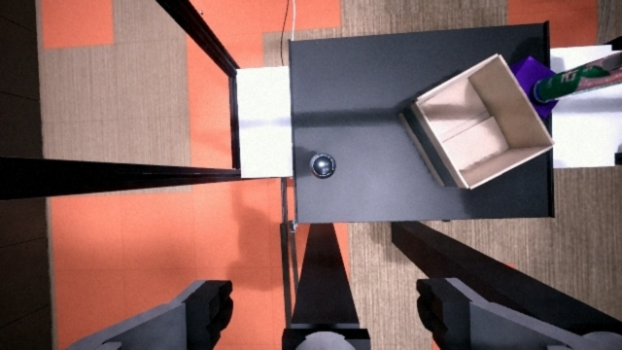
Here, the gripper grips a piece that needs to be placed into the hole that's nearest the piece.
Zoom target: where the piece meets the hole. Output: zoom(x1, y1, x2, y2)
zoom(482, 20, 622, 160)
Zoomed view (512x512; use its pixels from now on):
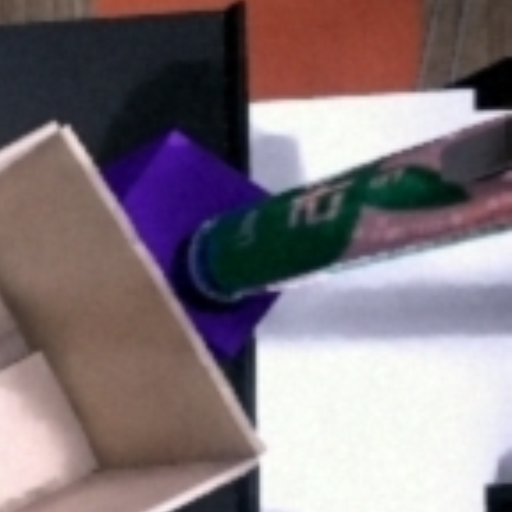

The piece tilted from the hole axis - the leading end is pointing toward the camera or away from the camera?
Toward

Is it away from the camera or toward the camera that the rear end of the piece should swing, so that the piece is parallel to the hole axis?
Toward

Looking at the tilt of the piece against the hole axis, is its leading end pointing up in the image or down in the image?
Up

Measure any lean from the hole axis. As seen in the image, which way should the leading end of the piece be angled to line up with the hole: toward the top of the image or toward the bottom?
bottom
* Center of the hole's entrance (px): (219, 268)
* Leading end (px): (225, 258)
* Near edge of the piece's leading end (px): (188, 271)
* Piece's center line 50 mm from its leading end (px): (348, 221)
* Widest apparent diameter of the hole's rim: 97 px
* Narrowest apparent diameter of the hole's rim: 91 px
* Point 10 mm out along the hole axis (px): (238, 261)
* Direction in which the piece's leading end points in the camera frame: [-0.09, -0.05, 0.99]
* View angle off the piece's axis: 56°
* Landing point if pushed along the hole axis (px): (215, 261)
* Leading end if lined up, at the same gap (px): (229, 264)
